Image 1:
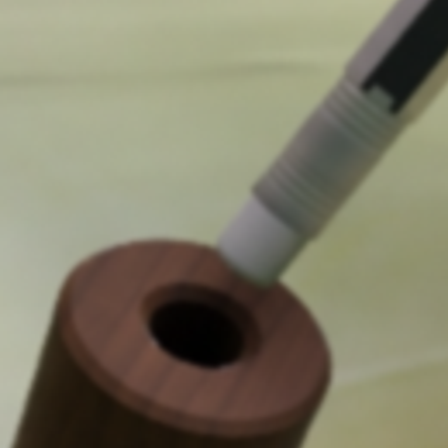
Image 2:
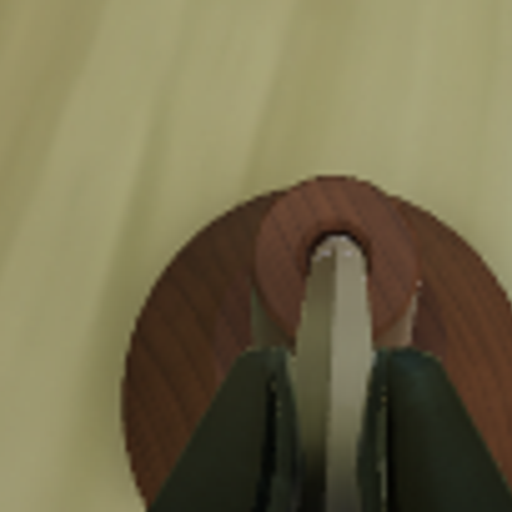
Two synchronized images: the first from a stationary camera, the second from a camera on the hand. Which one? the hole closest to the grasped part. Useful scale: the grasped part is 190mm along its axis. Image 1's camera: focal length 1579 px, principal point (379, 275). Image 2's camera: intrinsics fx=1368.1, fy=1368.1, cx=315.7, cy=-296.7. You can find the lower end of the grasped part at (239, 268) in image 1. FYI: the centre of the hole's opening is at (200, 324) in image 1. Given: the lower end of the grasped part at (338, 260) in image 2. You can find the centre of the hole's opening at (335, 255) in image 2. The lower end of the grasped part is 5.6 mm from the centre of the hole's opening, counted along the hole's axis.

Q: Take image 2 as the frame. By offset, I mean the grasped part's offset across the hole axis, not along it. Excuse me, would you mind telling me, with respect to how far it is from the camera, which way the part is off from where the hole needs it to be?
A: Too near the camera

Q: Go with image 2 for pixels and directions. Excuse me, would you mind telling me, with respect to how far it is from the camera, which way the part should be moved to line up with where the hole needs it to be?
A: Farther from the camera

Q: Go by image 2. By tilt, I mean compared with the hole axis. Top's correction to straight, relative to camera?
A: 28° away from the camera.

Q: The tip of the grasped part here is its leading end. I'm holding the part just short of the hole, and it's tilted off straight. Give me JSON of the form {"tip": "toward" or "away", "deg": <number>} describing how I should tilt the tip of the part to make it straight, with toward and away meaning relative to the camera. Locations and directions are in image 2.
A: {"tip": "toward", "deg": 28}

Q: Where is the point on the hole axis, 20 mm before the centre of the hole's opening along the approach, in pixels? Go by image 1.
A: (267, 150)

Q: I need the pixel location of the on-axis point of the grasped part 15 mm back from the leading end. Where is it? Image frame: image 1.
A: (342, 140)

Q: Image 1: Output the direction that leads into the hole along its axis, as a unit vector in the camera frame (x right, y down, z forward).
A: [-0.34, 0.75, 0.57]

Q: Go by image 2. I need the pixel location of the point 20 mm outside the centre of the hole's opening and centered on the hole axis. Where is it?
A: (338, 199)

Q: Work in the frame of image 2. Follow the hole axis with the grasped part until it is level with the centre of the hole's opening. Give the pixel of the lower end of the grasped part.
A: (337, 275)

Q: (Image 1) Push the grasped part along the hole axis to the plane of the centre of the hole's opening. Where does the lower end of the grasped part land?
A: (221, 314)
